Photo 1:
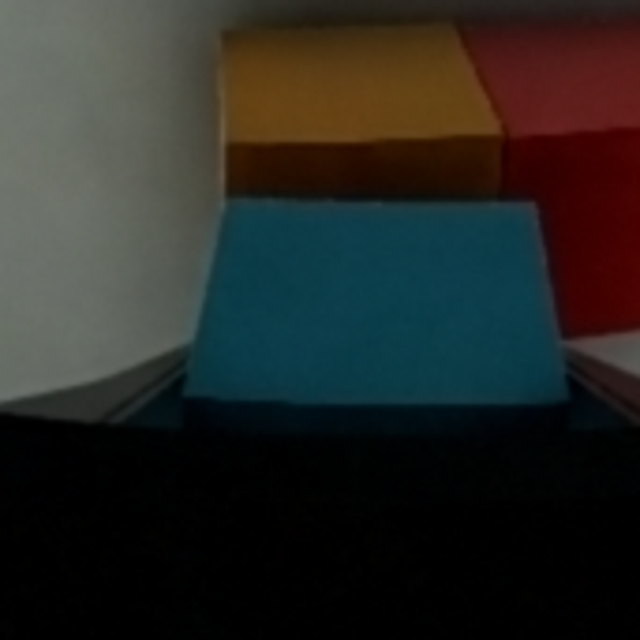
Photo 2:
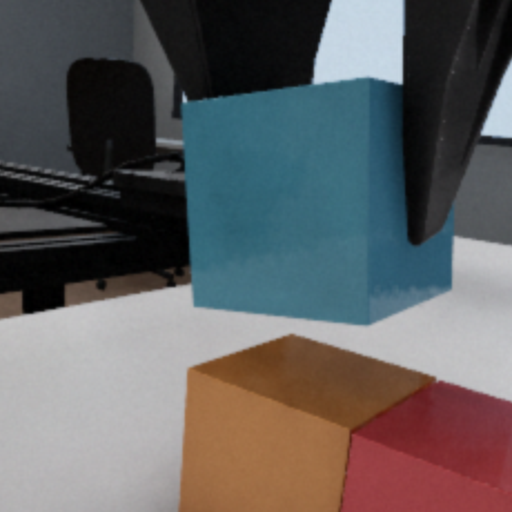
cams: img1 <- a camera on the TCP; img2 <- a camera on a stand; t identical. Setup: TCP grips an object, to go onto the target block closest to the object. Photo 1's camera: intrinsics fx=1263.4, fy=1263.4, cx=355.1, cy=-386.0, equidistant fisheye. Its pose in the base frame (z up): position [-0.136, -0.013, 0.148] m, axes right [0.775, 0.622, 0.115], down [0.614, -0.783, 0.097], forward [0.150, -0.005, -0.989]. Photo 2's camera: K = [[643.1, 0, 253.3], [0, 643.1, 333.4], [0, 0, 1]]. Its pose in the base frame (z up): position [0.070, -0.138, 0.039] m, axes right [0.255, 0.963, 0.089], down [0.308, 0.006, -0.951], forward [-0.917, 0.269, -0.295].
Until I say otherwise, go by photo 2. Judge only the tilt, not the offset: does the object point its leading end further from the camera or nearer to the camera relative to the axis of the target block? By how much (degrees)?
Nearer, 3°
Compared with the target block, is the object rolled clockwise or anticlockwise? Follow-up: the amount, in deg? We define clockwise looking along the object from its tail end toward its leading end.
Anticlockwise, 1°
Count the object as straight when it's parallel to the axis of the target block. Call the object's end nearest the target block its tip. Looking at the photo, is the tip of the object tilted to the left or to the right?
To the right.
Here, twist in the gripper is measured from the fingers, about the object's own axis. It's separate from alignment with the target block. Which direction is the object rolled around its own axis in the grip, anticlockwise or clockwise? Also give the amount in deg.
0°
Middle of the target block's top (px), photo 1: (362, 254)
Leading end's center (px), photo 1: (378, 318)
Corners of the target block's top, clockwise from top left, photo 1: (221, 142), (506, 131), (488, 347), (227, 361)
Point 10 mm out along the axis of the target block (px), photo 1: (371, 292)
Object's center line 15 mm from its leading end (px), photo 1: (376, 389)
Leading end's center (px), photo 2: (325, 298)
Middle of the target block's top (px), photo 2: (315, 372)
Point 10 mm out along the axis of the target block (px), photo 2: (321, 328)
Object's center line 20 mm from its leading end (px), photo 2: (324, 202)
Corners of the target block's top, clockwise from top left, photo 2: (185, 367), (291, 332), (439, 376), (351, 430)
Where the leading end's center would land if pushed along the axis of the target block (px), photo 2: (316, 372)
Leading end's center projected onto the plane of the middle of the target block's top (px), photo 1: (363, 253)
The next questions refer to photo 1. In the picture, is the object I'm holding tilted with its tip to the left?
No
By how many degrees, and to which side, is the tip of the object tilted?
8° to the right
